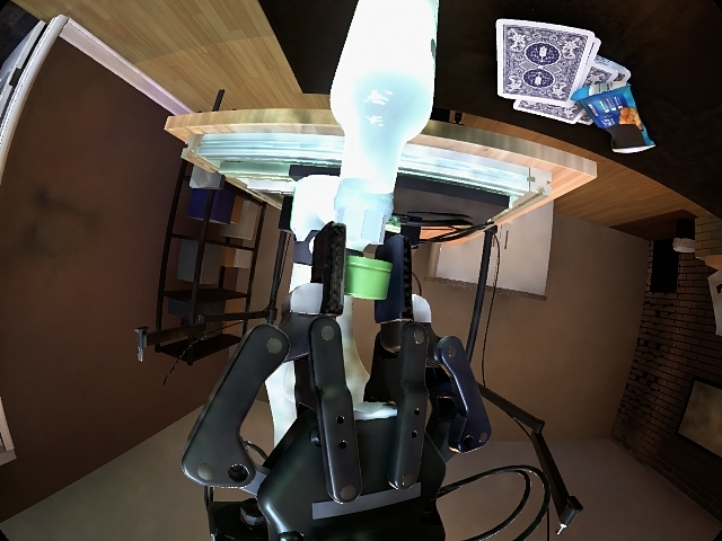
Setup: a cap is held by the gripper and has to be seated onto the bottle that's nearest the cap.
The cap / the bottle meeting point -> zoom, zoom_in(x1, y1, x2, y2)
zoom_in(290, 220, 410, 340)
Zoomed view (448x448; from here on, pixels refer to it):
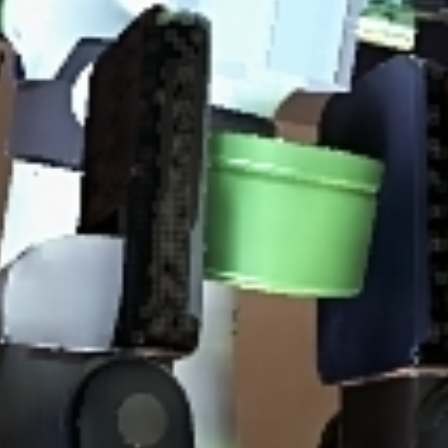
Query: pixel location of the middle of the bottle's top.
(253, 74)
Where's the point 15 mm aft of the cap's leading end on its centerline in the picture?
(246, 269)
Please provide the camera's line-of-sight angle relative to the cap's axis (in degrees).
88 degrees
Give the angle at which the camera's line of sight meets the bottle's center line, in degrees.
85 degrees
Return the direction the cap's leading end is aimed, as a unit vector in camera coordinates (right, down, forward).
[0.16, -0.99, 0.00]
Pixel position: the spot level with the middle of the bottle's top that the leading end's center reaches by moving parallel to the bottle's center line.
(277, 81)
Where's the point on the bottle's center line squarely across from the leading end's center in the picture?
(242, 138)
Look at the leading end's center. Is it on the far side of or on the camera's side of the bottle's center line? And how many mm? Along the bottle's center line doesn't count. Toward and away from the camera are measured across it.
Unclear from this view: somewhere between 3.0 mm to the camera's side and 19.0 mm to the far side. A closer look or another angle would help.
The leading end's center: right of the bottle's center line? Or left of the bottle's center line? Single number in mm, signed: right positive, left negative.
2.9
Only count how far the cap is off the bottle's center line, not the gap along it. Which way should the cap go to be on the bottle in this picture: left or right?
left
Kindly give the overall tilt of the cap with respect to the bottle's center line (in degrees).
1 degree
